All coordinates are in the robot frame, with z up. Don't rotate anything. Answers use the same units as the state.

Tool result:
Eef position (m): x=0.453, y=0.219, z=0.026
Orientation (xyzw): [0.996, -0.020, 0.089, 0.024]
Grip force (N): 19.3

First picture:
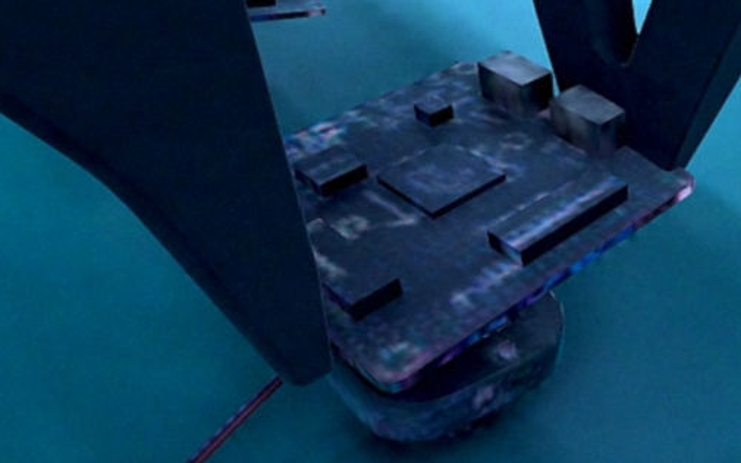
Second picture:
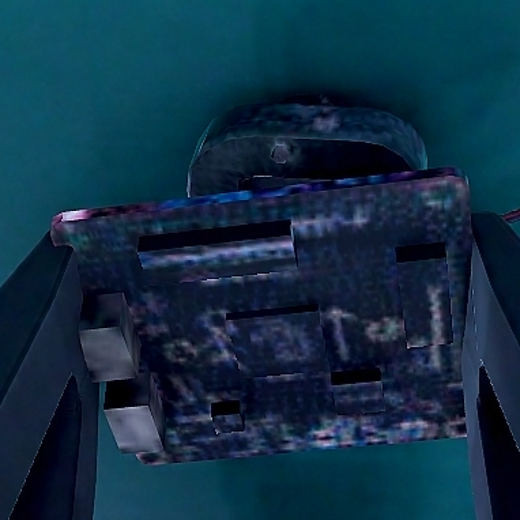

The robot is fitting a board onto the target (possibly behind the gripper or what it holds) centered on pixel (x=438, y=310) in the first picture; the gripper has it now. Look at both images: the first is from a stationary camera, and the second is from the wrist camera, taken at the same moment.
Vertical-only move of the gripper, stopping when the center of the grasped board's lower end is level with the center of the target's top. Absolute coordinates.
x=0.453, y=0.219, z=0.011
